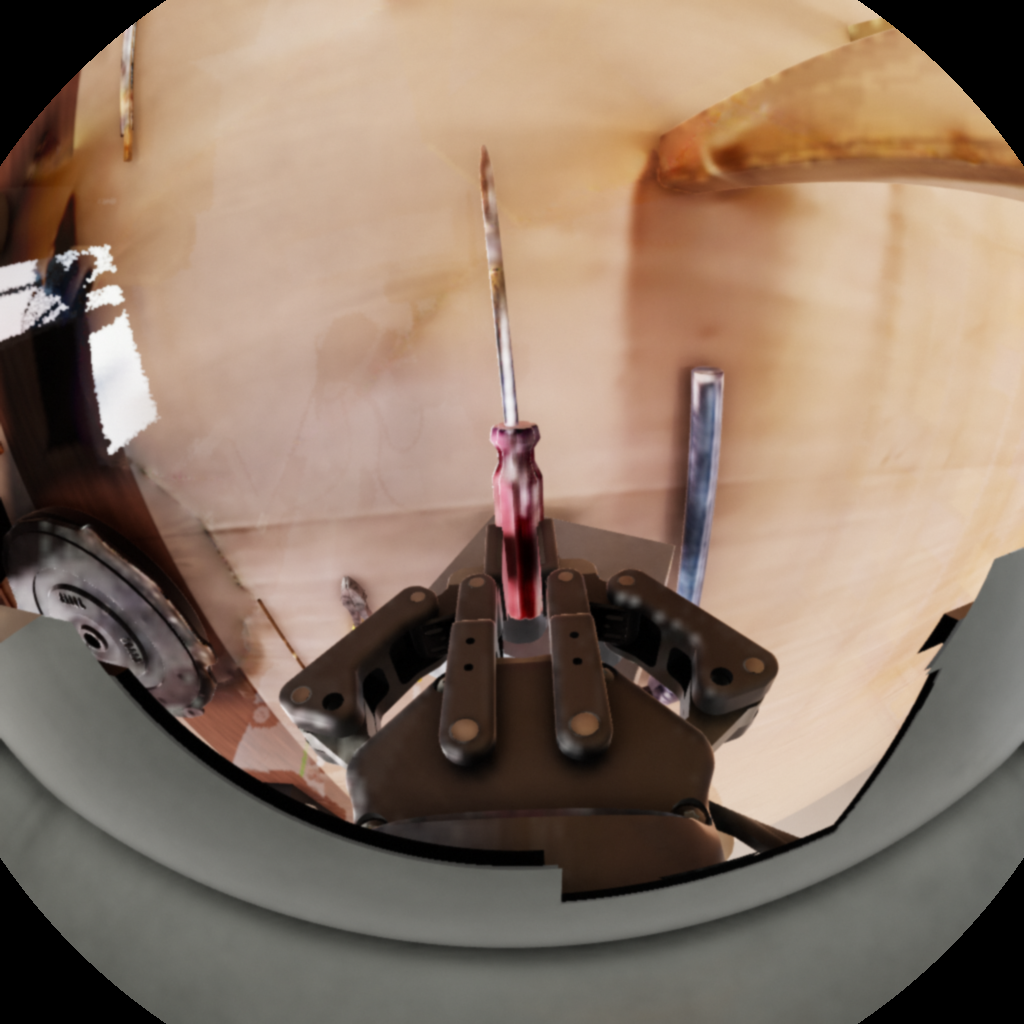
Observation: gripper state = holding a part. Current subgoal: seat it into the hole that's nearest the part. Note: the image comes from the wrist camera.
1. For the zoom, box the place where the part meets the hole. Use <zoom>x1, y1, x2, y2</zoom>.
<zoom>410, 430, 620, 640</zoom>
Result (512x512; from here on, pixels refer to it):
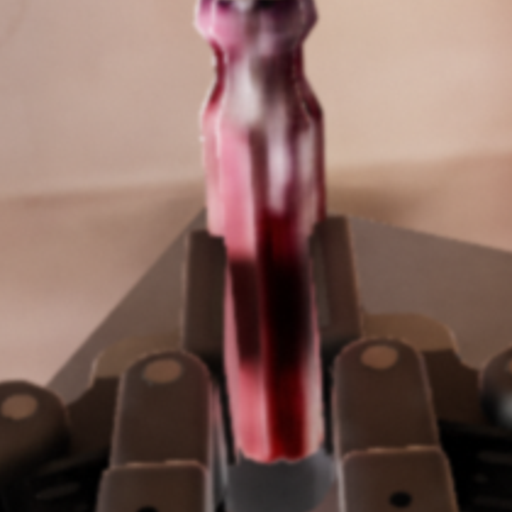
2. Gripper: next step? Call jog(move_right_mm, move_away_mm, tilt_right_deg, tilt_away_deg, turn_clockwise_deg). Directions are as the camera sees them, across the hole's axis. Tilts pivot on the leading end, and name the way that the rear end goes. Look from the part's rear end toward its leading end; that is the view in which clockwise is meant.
jog(-1.9, -5.3, -1, -11, 0)
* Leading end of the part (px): (279, 441)
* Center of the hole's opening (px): (272, 473)
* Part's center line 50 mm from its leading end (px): (263, 193)
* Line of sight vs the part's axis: 53 degrees
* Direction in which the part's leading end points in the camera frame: [0.07, 0.92, 0.39]
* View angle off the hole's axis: 41 degrees
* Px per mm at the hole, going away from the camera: 4.1
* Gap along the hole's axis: 3.0 mm
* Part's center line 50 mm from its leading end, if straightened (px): (262, 222)
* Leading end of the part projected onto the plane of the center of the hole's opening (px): (280, 451)
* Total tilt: 11 degrees
